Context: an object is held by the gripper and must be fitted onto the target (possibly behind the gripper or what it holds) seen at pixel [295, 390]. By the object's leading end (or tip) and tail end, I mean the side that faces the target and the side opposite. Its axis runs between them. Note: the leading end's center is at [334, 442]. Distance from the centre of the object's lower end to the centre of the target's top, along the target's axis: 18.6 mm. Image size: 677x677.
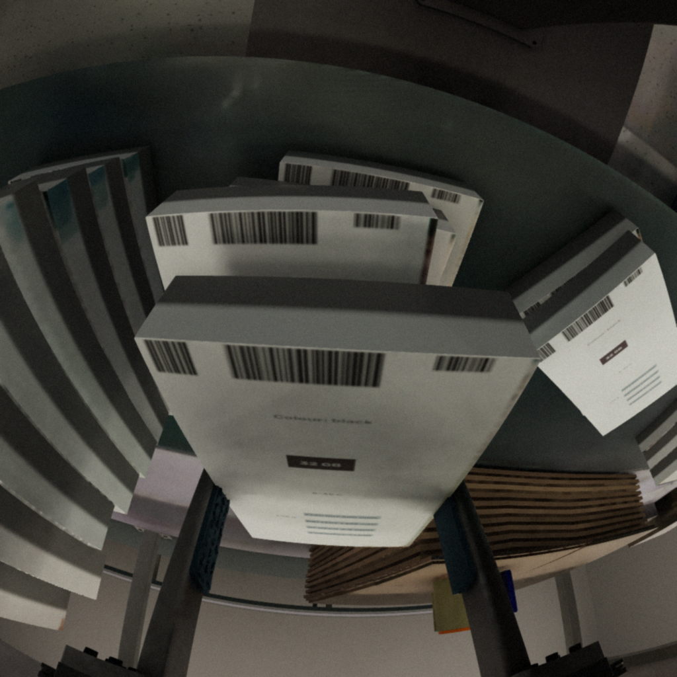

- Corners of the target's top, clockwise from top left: [143, 216], [440, 216], [378, 474], [230, 466]
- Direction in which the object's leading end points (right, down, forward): [0.05, -0.68, 0.73]
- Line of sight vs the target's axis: 51°
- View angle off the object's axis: 60°
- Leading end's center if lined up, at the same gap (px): [290, 427]
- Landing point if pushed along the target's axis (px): [335, 406]
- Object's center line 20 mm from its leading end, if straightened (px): [333, 488]
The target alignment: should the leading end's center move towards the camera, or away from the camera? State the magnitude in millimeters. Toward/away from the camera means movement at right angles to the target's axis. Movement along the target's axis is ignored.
Towards, 8.7 mm
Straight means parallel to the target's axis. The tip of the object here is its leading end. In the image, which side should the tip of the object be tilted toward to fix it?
Left
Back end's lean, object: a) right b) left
b
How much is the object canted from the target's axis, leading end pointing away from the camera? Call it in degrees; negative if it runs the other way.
-1
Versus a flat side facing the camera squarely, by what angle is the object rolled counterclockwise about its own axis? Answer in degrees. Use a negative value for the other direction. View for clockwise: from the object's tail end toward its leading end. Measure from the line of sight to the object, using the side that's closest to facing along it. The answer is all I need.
1
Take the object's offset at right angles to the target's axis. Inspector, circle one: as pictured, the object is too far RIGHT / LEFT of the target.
Right
